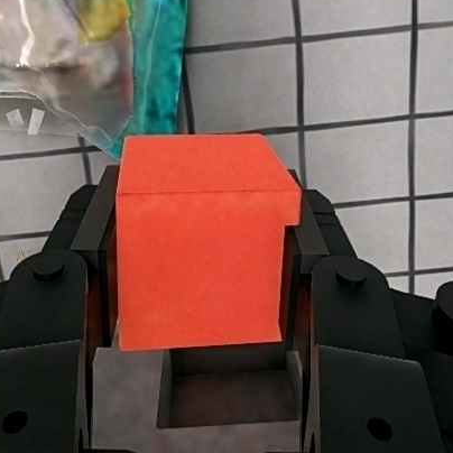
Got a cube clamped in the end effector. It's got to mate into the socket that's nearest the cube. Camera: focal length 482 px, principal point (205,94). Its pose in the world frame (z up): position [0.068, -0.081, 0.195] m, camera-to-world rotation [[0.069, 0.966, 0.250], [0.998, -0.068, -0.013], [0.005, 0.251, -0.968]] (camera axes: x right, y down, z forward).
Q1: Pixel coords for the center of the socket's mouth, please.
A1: (228,364)

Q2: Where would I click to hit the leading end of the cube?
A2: (198,294)

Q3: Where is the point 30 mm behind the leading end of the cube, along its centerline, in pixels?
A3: (201,178)

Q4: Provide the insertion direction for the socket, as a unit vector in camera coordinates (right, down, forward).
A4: [0.07, 0.97, 0.25]

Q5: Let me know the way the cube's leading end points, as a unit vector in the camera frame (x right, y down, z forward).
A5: [-0.02, 0.97, 0.23]

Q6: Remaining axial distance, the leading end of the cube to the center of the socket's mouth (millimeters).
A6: 31.1 mm

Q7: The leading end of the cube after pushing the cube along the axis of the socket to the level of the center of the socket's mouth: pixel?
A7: (207,398)

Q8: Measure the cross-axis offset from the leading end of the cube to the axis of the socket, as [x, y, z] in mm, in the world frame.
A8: [0.0, 6.1, -10.5]

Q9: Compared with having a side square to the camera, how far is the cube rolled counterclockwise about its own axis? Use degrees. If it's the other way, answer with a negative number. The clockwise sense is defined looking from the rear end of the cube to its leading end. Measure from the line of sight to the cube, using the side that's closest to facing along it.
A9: 6

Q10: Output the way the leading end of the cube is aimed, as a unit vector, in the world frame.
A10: [1.00, -0.09, 0.02]

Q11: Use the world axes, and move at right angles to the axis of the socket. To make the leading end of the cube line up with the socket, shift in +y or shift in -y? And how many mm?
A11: +y, 6.1 mm

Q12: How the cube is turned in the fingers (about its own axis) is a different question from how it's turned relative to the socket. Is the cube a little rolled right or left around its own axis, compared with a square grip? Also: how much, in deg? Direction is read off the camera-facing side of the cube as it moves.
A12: Right, 6 degrees

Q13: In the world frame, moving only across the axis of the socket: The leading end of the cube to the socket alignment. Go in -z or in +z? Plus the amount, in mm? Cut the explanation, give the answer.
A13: -z, 10.5 mm

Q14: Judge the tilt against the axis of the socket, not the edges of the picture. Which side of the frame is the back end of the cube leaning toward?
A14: Right

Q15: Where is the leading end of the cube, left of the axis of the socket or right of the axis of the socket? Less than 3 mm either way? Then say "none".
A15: Left

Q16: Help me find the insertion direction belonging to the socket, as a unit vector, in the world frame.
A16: [1.00, 0.00, 0.00]

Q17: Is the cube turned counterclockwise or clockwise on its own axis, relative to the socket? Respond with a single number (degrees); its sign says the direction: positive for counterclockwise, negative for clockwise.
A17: 6

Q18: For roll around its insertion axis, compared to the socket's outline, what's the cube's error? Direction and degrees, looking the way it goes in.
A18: Counterclockwise 6°

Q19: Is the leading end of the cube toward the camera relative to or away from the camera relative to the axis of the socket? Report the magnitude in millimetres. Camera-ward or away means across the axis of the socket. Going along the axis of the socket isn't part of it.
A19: Toward, 10.3 mm

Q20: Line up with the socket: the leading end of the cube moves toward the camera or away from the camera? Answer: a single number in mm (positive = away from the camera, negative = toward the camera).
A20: 10.3
